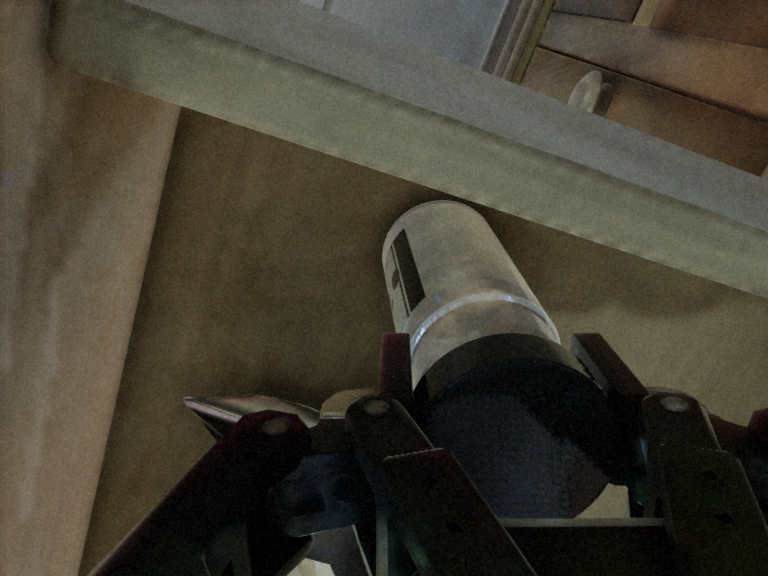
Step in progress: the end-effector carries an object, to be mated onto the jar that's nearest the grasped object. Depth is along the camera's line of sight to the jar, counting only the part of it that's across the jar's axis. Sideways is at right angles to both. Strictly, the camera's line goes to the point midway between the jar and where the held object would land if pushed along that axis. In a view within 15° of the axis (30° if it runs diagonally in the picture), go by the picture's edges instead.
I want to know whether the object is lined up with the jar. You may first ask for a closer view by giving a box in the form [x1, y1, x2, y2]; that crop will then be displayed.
[388, 190, 768, 570]
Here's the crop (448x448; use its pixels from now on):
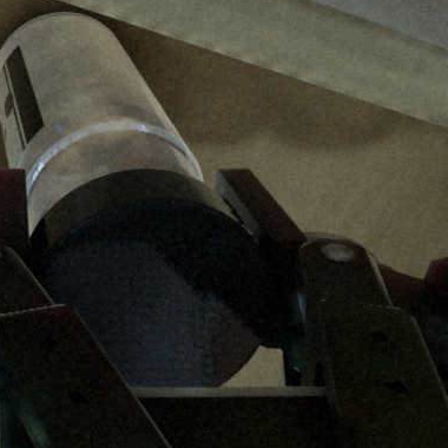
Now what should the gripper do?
Swing the object's rear end 6.2° to the far side, pivoting on its leading end. Shift the object 3.2 mm to the far side. Then push it straight on.
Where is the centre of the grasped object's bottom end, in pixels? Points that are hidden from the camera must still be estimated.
(135, 273)
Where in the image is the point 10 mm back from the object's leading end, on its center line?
(147, 304)
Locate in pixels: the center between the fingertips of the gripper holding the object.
(114, 204)
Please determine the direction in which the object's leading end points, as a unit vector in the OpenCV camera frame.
[-0.03, -0.35, 0.94]
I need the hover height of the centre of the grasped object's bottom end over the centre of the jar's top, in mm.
15.0
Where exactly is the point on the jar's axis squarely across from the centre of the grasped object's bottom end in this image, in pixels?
(143, 284)
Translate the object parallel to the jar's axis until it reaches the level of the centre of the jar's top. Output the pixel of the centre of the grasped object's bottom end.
(118, 228)
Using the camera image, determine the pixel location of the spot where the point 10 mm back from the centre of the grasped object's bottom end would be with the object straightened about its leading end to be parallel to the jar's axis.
(149, 308)
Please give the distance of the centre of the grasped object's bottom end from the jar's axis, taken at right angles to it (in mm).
3.3
